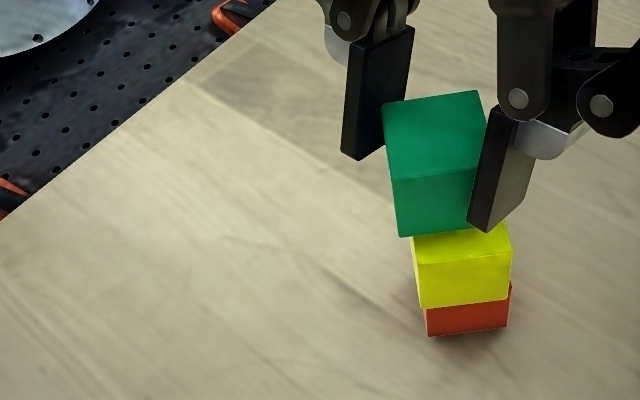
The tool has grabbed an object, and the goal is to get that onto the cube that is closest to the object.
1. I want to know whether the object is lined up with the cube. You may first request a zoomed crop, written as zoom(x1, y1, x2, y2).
zoom(350, 60, 570, 280)
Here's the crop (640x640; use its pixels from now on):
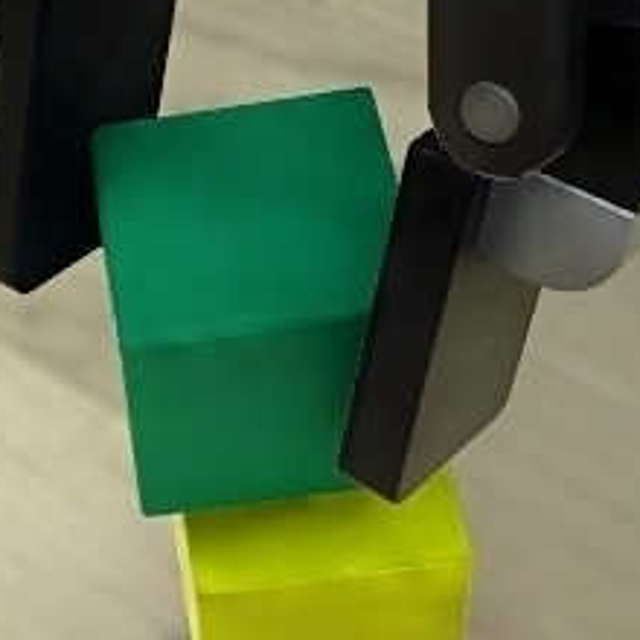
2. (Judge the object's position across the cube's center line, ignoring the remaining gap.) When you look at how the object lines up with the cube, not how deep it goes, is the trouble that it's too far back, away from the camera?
Yes
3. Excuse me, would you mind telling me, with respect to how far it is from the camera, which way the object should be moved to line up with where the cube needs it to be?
Nearer the camera
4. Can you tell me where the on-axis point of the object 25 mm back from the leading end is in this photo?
(251, 238)
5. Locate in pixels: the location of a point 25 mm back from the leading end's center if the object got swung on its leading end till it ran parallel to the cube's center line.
(254, 238)
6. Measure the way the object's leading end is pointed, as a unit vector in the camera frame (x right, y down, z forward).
[0.16, 0.59, 0.79]
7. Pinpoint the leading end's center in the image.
(258, 391)
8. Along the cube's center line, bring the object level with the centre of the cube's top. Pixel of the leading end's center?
(259, 407)
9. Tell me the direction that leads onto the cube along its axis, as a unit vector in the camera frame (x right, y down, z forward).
[0.15, 0.60, 0.79]
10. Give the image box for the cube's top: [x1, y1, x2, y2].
[157, 332, 478, 596]
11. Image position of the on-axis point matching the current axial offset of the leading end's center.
(310, 442)
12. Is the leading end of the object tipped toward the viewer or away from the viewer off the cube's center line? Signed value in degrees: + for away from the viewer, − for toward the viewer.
0
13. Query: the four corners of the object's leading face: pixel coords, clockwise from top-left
(110, 306), (367, 269), (421, 484), (141, 521)
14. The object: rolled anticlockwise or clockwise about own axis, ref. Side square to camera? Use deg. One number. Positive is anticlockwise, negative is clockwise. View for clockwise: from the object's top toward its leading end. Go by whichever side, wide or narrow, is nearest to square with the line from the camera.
7
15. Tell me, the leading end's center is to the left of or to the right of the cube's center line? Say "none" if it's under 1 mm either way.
left
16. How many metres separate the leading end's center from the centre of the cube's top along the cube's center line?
0.0030 m
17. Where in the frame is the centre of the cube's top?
(310, 459)
